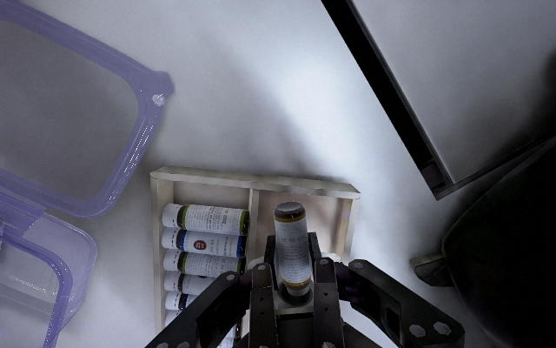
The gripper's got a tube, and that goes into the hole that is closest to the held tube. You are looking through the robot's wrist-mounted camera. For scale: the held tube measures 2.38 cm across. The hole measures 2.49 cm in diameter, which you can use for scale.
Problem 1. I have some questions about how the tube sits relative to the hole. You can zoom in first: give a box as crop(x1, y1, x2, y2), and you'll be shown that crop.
crop(250, 190, 390, 330)
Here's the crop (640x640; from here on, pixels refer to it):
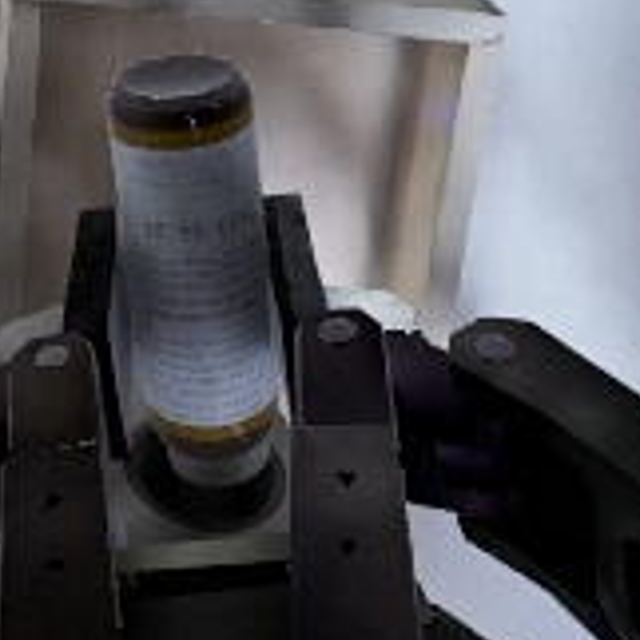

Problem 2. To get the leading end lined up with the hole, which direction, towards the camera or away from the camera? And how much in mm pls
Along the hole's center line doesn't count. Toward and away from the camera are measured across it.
towards, 2.4 mm

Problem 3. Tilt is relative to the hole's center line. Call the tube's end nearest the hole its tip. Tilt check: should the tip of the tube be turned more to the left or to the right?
left

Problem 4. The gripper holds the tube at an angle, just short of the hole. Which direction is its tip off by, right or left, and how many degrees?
Right, 12.8 degrees

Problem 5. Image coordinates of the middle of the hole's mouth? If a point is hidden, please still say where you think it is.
[204, 466]

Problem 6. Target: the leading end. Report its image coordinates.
[218, 449]

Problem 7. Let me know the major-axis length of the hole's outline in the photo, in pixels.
144 px

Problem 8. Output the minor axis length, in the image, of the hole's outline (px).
102 px

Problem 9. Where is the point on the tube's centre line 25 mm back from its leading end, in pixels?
[204, 325]

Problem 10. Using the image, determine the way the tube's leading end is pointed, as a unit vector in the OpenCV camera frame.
[0.12, 0.97, 0.23]

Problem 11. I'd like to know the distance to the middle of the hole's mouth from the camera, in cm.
21.4 cm

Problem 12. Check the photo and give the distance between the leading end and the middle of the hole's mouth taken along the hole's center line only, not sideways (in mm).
2.1 mm

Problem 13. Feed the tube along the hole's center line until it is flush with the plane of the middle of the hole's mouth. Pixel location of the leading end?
[217, 459]

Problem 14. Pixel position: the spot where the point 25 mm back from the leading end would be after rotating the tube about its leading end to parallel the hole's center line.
[237, 327]
